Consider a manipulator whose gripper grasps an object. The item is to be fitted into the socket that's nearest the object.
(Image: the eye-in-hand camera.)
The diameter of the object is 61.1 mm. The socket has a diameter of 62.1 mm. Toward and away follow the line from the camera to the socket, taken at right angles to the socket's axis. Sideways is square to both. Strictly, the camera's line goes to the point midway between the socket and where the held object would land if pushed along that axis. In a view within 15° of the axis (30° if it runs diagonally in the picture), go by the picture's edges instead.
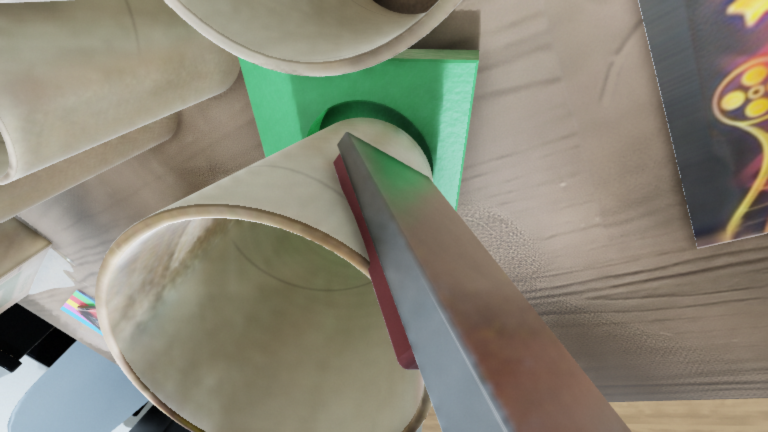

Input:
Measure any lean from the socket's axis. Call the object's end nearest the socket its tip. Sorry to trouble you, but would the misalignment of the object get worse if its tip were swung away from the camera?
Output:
Yes
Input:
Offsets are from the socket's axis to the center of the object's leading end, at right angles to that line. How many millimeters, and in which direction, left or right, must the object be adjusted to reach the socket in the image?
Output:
3.9 mm, left
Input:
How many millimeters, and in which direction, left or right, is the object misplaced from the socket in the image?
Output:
3.9 mm, right
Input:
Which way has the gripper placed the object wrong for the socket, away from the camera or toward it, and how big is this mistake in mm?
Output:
Away from the camera, 3.8 mm.
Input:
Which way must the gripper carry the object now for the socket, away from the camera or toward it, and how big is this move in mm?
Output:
Toward the camera, 3.8 mm.
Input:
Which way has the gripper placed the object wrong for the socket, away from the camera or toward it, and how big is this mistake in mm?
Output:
Away from the camera, 3.8 mm.
